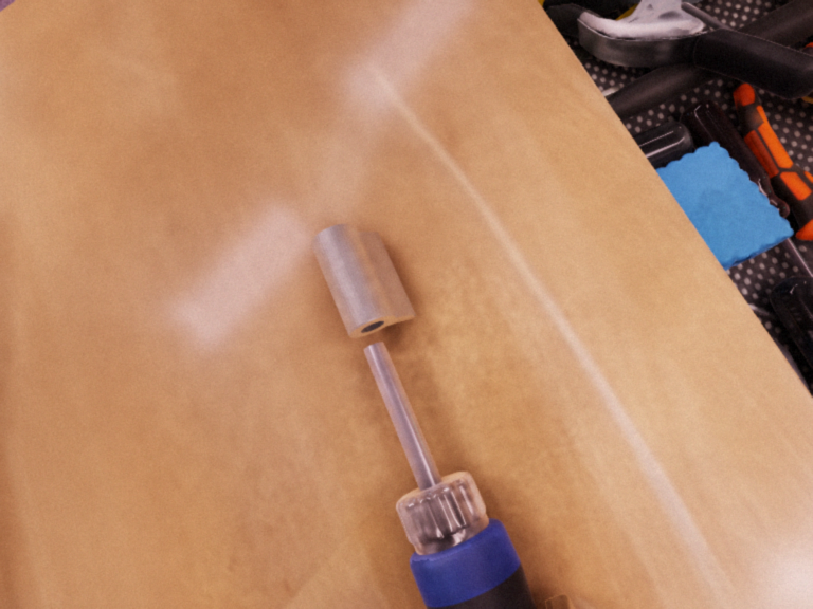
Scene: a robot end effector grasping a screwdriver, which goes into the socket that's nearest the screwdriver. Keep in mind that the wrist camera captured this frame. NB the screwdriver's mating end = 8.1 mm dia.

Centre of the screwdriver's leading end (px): (373, 346)
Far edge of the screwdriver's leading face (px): (374, 348)
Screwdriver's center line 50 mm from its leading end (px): (430, 481)
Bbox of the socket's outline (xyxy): [360, 321, 384, 332]
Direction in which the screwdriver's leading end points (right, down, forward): [-0.40, -0.88, 0.25]
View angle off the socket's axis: 76 degrees
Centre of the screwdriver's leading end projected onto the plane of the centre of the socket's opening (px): (366, 329)
